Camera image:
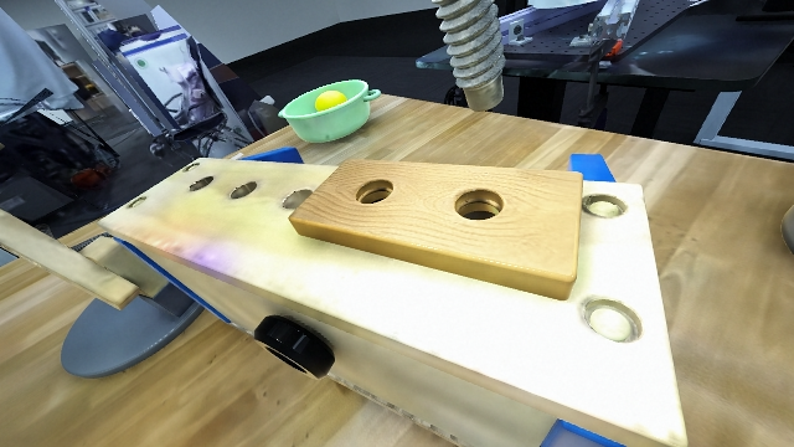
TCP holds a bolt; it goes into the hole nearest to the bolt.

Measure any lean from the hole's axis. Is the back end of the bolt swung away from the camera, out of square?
No
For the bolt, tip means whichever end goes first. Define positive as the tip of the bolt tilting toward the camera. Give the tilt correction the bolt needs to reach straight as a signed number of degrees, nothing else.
9
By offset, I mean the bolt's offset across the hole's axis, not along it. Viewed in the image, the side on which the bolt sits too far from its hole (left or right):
Right
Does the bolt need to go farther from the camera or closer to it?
Closer to the camera, by 8.9 mm.
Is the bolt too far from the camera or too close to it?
Too far from the camera, by 8.9 mm.
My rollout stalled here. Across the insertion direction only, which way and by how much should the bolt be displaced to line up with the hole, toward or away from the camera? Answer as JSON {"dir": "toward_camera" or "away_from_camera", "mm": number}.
{"dir": "toward_camera", "mm": 8.9}
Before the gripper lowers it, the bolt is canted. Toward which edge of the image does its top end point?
Left
